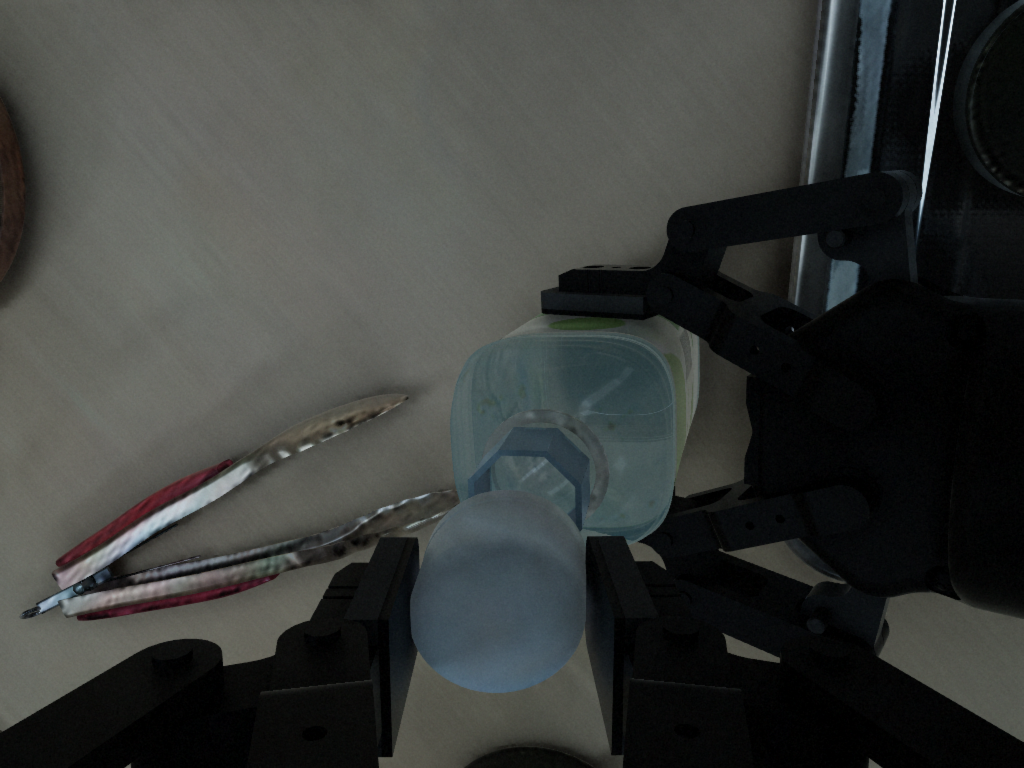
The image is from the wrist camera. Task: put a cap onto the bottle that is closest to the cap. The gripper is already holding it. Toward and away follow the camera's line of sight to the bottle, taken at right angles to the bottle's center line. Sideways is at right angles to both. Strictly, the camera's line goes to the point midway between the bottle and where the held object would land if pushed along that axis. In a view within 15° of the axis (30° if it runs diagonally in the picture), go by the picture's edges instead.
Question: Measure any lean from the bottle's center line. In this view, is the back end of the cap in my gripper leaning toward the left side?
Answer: No
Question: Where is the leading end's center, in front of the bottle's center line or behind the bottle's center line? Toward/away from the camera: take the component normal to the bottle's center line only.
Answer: Behind
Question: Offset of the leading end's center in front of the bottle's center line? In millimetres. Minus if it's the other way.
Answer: -3.0
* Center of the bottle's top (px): (525, 504)
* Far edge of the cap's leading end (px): (477, 628)
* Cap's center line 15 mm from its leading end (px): (506, 604)
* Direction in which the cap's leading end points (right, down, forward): [-0.01, -0.30, 0.96]
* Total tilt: 12°
